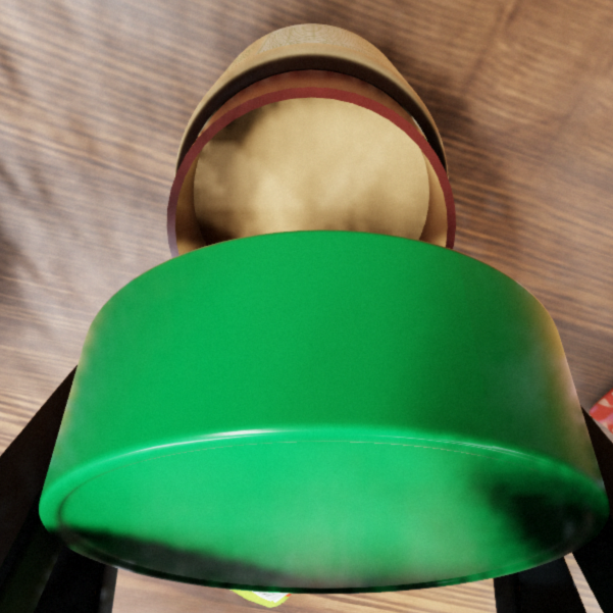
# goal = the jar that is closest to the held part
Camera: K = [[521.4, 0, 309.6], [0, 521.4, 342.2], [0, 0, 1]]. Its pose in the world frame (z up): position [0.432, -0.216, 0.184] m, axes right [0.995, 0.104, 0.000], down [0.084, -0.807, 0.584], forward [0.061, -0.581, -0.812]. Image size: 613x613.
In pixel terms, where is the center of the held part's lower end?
[320, 397]
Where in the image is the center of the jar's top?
[310, 243]
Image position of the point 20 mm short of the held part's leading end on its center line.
[321, 538]
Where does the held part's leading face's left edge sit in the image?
[98, 398]
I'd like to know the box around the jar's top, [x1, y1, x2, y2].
[165, 85, 453, 356]
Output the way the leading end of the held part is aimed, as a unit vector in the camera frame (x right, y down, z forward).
[0.01, -0.82, 0.58]
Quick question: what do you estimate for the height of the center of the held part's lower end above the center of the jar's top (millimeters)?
42 mm
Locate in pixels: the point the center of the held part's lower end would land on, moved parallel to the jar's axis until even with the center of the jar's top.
[317, 265]
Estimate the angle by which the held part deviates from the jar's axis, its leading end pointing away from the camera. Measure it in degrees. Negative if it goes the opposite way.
-19
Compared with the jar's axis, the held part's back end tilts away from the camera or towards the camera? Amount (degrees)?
away, 19°
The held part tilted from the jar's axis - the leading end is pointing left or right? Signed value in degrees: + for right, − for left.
1
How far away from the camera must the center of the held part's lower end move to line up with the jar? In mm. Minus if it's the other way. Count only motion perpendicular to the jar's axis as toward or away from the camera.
-5
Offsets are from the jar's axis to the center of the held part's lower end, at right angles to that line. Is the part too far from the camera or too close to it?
Too far from the camera, by 5 mm.
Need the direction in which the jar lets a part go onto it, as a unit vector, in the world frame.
[0.00, 0.00, -1.00]
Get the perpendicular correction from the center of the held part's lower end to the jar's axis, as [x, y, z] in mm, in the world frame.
[-1.9, 4.9, 0.0]
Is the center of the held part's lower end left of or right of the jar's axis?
right
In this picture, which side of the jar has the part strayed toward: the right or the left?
It has strayed toward the right.
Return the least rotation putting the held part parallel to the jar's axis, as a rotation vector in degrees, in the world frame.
[-19, -2, 0]
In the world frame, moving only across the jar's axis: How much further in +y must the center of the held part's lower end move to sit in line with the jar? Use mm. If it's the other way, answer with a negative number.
5
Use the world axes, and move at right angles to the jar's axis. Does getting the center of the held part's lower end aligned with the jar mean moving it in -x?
yes
